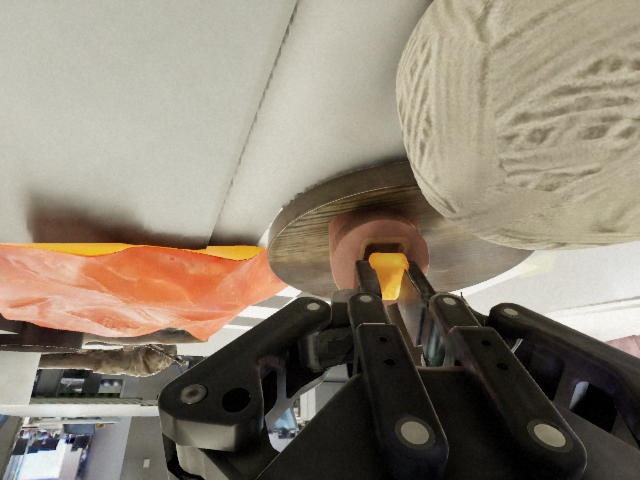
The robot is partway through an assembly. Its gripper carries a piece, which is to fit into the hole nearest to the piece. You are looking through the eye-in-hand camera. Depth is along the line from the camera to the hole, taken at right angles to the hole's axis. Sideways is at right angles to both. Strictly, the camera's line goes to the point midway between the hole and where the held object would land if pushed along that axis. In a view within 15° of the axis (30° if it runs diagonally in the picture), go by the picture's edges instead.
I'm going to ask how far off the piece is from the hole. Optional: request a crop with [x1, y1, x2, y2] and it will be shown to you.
[320, 210, 420, 310]
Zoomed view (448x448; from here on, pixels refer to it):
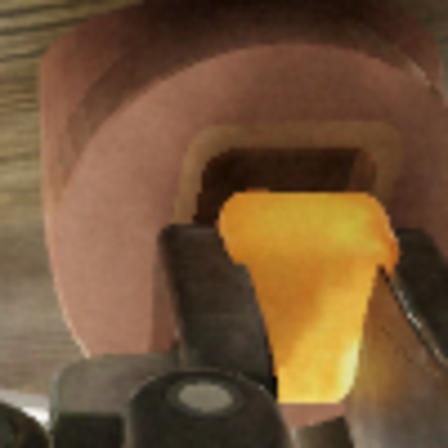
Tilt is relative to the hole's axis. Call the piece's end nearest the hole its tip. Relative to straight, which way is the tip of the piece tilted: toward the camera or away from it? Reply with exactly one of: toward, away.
toward
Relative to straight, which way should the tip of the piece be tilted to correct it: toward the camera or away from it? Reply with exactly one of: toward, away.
away
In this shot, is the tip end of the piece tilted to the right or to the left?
It's tilted to the right.
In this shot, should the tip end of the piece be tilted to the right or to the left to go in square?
It should be tilted to the left.
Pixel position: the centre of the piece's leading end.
(282, 262)
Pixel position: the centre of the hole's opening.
(273, 248)
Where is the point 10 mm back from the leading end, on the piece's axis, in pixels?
(295, 324)
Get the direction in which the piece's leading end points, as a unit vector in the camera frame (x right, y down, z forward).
[0.02, -0.56, 0.83]
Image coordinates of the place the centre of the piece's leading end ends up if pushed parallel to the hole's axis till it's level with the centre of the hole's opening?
(274, 247)
